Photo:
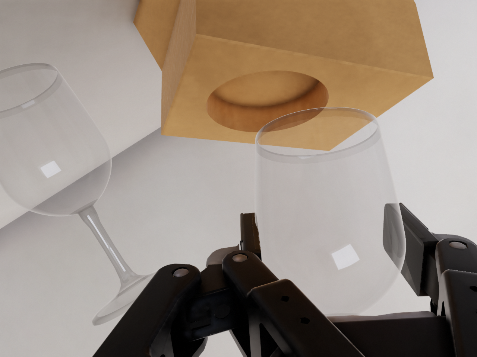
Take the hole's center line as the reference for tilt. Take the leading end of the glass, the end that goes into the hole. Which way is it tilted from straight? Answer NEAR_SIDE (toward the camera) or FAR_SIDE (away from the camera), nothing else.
NEAR_SIDE
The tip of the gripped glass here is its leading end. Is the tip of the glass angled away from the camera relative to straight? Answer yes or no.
no
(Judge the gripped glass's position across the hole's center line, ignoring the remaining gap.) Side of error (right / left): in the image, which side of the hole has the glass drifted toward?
Right
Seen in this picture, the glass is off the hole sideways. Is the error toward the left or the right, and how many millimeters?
Toward the right, 20 mm
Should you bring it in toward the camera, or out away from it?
Out away from it
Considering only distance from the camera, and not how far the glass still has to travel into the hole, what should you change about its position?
Move it farther from the camera
